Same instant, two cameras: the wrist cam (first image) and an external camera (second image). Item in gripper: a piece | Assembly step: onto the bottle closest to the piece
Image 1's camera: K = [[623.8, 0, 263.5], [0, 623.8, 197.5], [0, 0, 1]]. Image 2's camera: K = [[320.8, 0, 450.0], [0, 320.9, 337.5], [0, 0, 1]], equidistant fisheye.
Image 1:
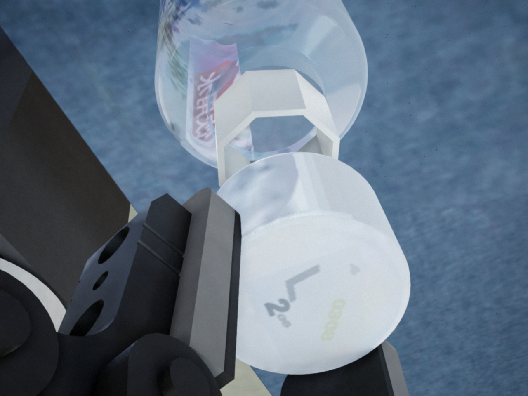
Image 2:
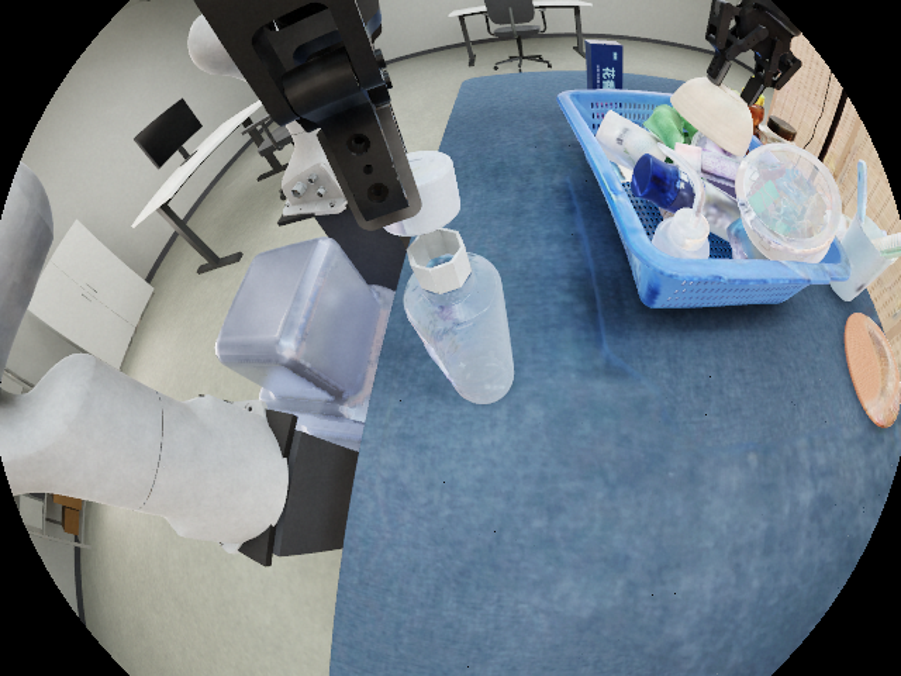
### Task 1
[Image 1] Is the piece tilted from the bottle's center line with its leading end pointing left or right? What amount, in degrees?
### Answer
left, 1°
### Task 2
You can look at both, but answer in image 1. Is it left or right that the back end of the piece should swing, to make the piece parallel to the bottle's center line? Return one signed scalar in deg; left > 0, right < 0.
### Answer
1
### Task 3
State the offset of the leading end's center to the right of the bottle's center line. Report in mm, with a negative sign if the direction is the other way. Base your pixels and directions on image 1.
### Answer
0.1
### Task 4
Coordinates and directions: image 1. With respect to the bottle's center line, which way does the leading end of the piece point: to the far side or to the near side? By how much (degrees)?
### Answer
far side, 7°
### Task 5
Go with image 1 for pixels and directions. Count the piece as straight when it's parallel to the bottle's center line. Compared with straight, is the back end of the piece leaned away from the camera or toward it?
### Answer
Toward the camera
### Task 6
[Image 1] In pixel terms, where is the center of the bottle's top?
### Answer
(279, 163)
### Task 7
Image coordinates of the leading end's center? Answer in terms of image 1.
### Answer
(291, 227)
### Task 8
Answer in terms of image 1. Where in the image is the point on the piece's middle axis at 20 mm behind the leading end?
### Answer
(308, 299)
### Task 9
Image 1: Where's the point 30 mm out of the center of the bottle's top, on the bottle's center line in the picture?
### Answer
(297, 262)
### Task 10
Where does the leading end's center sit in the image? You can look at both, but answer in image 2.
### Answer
(421, 213)
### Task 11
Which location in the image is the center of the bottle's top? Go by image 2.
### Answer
(434, 247)
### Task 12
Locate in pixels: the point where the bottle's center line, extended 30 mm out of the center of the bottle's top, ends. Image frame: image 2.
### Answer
(413, 196)
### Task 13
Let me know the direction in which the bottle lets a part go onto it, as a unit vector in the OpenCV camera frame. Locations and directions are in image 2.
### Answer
[0.24, 0.47, 0.85]
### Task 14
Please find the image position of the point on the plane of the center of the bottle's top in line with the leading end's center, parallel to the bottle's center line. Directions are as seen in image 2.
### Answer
(435, 247)
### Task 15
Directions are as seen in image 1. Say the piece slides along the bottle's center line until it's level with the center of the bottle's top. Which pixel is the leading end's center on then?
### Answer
(279, 162)
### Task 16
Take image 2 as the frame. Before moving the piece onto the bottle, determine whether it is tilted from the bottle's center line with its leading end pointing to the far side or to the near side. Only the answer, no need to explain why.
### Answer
near side
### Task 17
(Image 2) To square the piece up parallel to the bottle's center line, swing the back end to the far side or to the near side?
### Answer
near side
